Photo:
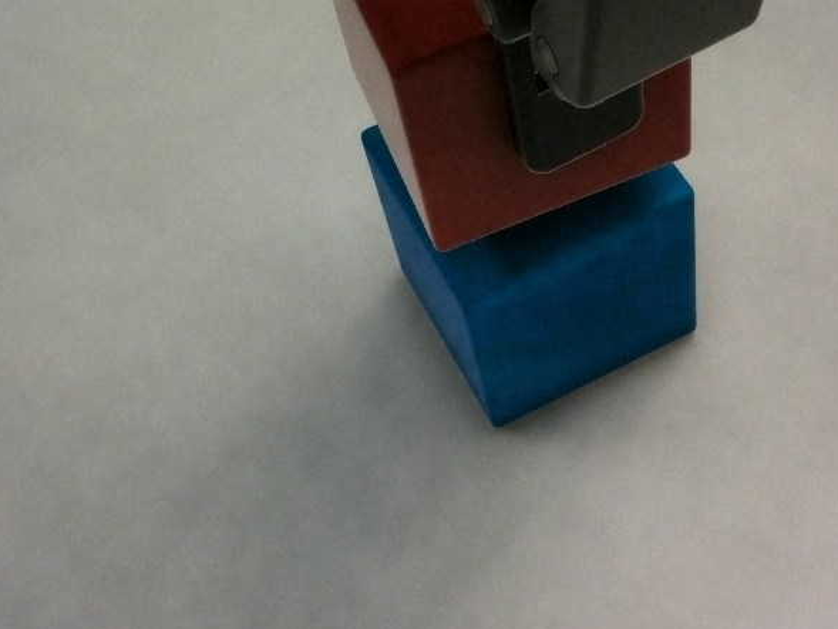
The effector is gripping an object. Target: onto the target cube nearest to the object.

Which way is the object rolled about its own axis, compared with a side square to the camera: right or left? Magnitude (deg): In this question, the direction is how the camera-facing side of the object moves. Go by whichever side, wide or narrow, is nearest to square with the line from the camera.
right, 15°

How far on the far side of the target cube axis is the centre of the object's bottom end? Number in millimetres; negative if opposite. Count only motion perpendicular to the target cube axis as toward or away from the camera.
0.2

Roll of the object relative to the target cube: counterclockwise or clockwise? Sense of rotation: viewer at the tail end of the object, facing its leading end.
clockwise

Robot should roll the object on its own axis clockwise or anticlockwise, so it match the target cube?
anticlockwise

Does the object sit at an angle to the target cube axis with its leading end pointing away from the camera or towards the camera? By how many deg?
away, 1°

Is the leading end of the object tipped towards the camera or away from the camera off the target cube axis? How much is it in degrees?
away, 1°
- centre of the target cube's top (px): [520, 158]
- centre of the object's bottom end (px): [515, 112]
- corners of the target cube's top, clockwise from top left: [356, 129], [572, 27], [698, 190], [462, 305]
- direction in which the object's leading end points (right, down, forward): [0.15, 0.51, 0.84]
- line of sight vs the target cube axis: 40°
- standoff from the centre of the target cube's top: 13.5 mm
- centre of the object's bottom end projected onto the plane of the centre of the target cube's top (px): [523, 157]
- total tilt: 1°
